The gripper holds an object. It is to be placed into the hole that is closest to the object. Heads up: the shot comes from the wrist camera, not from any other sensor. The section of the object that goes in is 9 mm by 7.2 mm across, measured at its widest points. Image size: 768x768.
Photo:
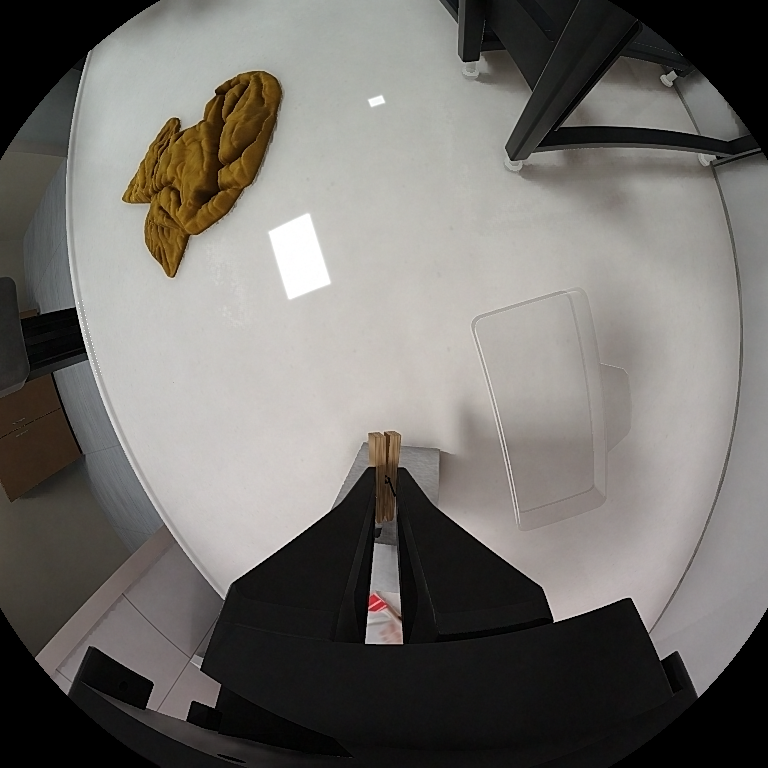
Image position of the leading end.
[381, 518]
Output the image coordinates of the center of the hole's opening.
[369, 529]
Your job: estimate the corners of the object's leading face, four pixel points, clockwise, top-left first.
[369, 516], [387, 513], [393, 520], [375, 524]
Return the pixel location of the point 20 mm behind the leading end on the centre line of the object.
[383, 474]
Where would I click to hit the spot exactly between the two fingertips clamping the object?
[386, 479]
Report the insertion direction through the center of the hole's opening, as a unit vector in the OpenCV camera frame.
[-0.01, 0.95, 0.30]
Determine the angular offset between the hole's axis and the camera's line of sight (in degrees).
45°
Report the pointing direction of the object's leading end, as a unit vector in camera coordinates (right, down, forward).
[-0.04, 0.99, 0.11]
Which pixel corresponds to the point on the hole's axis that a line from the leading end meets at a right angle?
[369, 518]
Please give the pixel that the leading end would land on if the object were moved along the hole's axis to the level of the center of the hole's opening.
[381, 529]
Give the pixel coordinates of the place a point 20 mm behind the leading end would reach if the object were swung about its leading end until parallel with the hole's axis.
[382, 479]
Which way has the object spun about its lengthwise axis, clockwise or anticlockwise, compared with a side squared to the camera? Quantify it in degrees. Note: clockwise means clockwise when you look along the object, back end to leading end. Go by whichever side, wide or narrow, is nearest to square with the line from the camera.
Anticlockwise, 24°
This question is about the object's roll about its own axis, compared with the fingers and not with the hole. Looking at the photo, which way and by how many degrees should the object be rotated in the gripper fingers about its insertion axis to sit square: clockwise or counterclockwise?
clockwise, 23°
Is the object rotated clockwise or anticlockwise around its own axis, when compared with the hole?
Anticlockwise
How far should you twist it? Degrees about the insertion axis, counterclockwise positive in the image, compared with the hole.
-32
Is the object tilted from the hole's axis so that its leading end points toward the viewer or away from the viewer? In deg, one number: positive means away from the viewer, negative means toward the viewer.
-11
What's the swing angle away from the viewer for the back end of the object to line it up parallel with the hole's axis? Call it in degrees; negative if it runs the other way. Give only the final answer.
-11
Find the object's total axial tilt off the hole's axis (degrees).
12°
